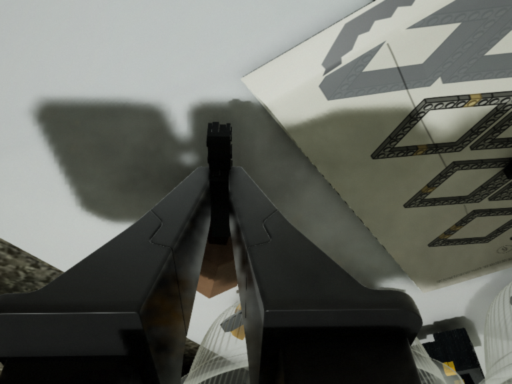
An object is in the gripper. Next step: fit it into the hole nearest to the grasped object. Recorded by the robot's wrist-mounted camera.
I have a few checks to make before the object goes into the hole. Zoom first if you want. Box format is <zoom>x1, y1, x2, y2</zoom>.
<zoom>160, 160, 270, 270</zoom>
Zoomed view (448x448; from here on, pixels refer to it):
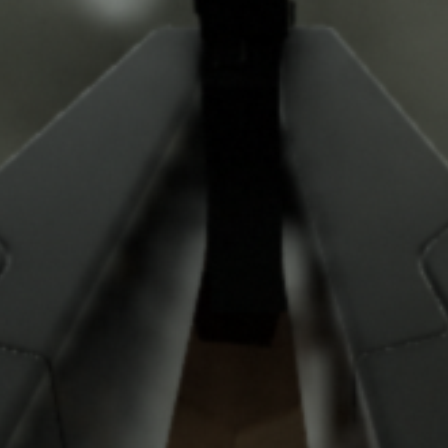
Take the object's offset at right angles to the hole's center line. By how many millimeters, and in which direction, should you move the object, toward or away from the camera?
2 mm away from the camera
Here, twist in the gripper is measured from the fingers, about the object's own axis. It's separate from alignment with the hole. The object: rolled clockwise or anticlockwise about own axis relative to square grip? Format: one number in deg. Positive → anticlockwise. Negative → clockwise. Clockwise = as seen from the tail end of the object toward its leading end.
0
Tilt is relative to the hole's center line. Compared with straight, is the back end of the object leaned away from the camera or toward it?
Away from the camera
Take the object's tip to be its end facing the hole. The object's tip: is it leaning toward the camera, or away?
toward
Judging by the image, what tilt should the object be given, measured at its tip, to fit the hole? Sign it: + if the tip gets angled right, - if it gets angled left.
-11°
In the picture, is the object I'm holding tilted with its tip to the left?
No
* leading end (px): (253, 284)
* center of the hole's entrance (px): (242, 309)
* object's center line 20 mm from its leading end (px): (246, 129)
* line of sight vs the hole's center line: 35 degrees
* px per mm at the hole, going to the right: 10.7
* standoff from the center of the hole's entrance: 7 mm
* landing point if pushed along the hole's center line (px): (242, 324)
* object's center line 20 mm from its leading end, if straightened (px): (290, 145)
